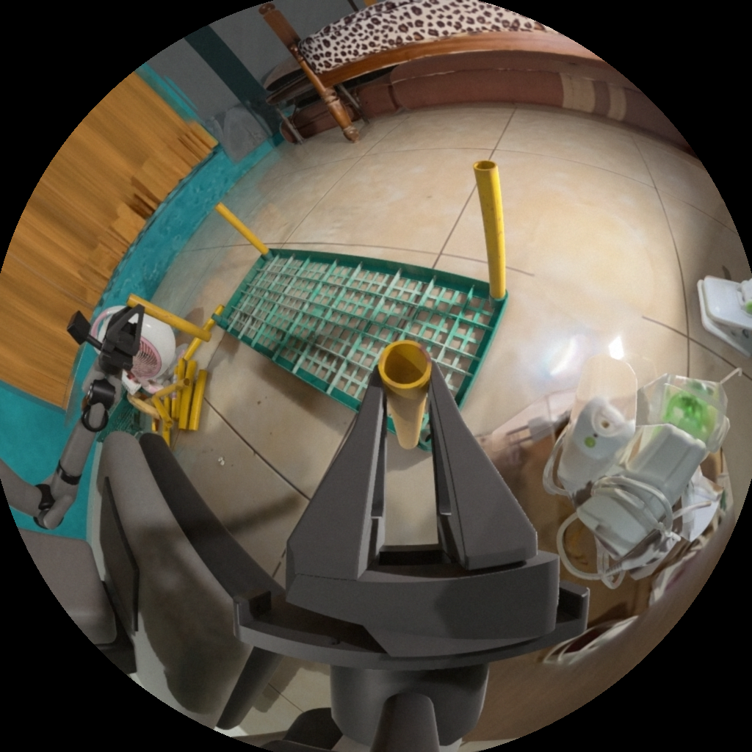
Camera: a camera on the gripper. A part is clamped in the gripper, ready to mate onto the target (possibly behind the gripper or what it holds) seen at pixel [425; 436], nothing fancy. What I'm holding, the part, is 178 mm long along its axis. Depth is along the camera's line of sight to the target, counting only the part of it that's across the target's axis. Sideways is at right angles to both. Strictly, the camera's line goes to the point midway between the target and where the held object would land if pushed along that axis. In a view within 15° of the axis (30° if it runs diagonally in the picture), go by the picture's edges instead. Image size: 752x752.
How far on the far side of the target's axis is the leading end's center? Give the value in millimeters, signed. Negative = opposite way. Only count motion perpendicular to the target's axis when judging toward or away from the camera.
13

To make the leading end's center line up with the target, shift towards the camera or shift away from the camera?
towards

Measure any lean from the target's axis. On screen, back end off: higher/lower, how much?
Higher, 9°

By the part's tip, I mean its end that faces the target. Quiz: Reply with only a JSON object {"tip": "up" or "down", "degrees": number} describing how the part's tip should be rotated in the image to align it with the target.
{"tip": "up", "degrees": 9}

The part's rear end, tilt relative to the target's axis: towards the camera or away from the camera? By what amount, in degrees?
towards, 13 deg
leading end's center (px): (408, 439)
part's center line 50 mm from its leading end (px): (408, 430)
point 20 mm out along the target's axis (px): (420, 433)
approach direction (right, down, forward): [0.38, 0.34, 0.86]
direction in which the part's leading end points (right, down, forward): [0.12, 0.38, 0.92]
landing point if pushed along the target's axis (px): (409, 440)
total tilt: 16 deg
